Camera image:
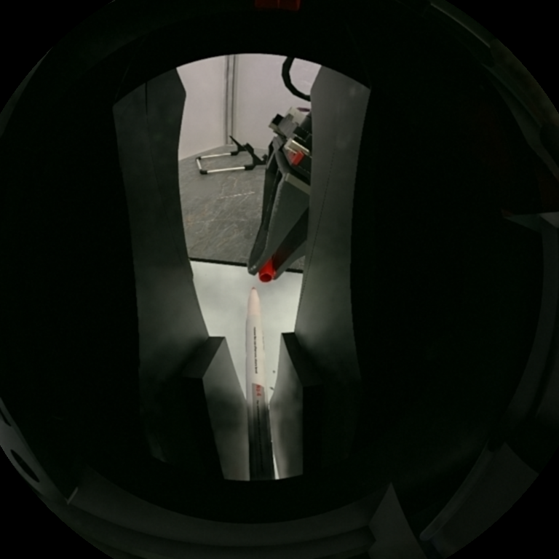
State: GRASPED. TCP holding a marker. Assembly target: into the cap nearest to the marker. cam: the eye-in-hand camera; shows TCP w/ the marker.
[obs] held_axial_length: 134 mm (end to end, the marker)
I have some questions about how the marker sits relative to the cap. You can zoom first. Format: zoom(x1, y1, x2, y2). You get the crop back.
zoom(200, 240, 300, 340)
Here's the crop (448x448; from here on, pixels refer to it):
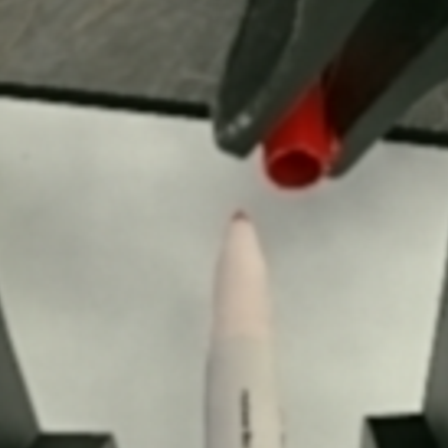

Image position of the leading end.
x=239, y=213

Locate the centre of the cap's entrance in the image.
x=295, y=169

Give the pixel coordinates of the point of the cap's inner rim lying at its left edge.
x=268, y=170

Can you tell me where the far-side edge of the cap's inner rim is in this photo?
x=295, y=187

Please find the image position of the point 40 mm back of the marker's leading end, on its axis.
x=243, y=401

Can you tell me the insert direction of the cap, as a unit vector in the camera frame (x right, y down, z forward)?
[-0.09, -0.72, 0.68]

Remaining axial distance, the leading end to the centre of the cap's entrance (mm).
7.3 mm

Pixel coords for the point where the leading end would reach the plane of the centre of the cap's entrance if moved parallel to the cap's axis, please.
x=239, y=180

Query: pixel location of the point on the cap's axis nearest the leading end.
x=297, y=202

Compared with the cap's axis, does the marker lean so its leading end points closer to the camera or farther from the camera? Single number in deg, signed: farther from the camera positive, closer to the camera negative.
11

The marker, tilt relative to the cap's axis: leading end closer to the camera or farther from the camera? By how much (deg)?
Farther, 11°
